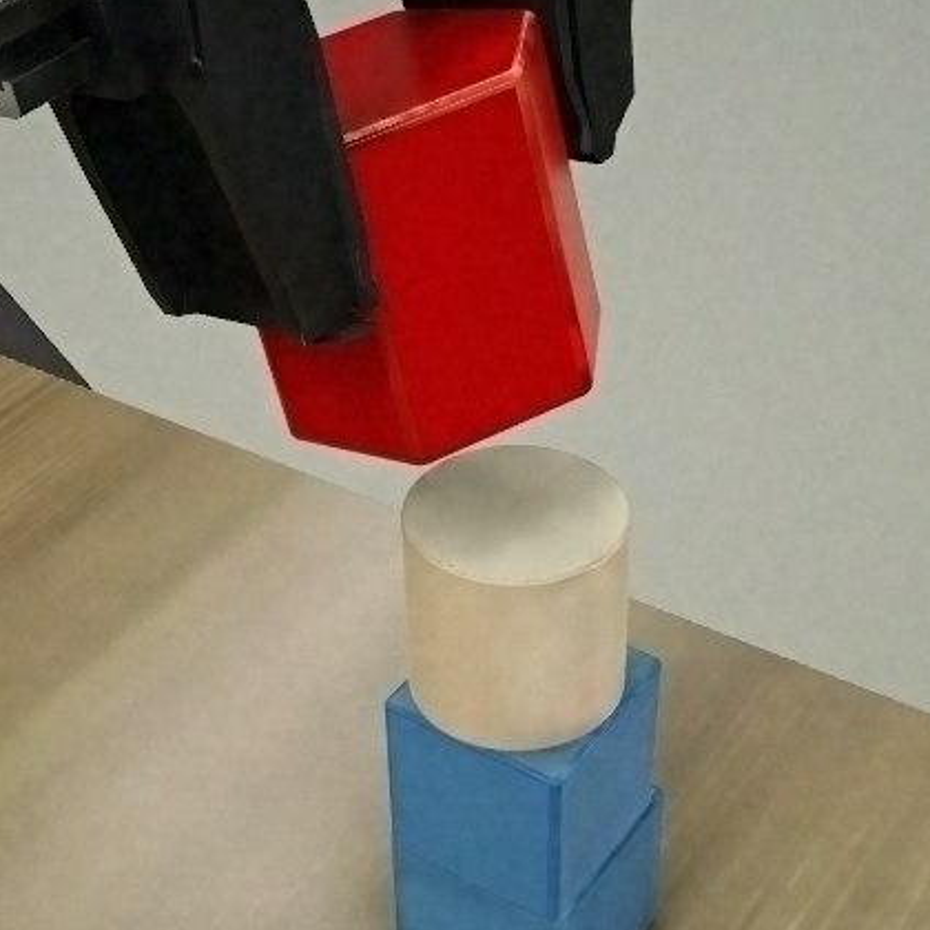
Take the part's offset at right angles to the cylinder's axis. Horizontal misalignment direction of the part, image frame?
left
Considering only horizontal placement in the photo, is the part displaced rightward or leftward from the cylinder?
It's displaced leftward.
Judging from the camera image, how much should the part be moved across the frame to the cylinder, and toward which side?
8.3 mm toward the right
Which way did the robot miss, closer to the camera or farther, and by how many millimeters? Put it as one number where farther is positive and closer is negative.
+6.3 mm
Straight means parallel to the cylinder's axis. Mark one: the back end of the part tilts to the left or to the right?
left
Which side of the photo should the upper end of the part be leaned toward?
The right.
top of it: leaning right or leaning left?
left
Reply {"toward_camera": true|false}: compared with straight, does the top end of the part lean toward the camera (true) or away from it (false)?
{"toward_camera": false}
